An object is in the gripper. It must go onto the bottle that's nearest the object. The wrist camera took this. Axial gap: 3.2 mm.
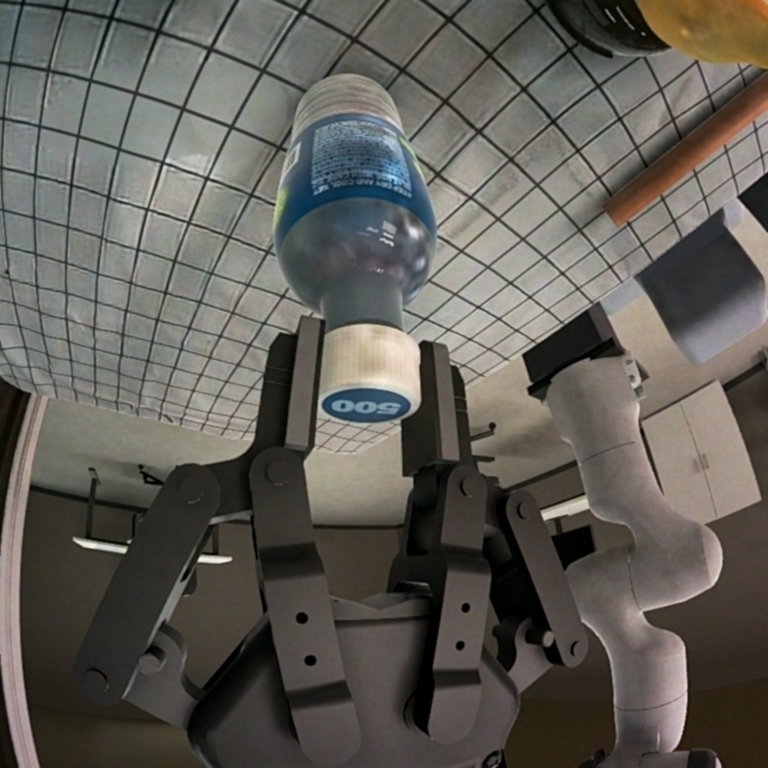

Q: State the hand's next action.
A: Swing the object's back end 5° right and 3° to the near side, pivoting on its leading end. Then push it straight on.
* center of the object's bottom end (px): (366, 354)
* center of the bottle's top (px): (364, 344)
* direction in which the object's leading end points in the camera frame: [-0.01, -0.90, 0.44]
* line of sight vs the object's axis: 59°
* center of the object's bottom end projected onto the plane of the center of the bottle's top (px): (365, 345)
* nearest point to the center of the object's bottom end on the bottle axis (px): (365, 353)
